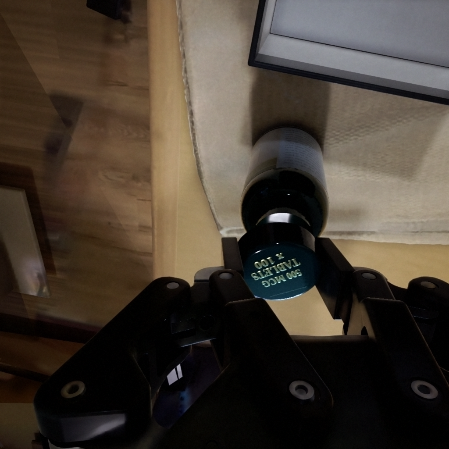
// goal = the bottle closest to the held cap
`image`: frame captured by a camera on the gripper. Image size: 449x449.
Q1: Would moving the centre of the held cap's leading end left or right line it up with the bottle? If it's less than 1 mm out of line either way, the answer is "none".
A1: right

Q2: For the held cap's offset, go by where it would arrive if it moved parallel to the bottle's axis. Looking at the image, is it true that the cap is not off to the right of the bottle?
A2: Yes

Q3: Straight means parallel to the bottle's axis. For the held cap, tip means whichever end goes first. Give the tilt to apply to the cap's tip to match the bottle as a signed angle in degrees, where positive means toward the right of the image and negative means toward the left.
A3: +8°

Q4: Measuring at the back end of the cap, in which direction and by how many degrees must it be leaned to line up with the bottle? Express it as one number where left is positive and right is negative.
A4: +8°

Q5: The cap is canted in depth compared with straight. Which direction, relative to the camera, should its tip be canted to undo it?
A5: Away from the camera

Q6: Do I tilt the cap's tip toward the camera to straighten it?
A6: No.
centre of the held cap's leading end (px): (275, 252)
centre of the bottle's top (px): (282, 238)
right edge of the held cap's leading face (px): (317, 250)
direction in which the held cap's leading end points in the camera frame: [0.01, -0.65, 0.76]
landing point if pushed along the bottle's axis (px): (276, 240)
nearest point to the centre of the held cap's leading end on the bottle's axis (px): (282, 251)
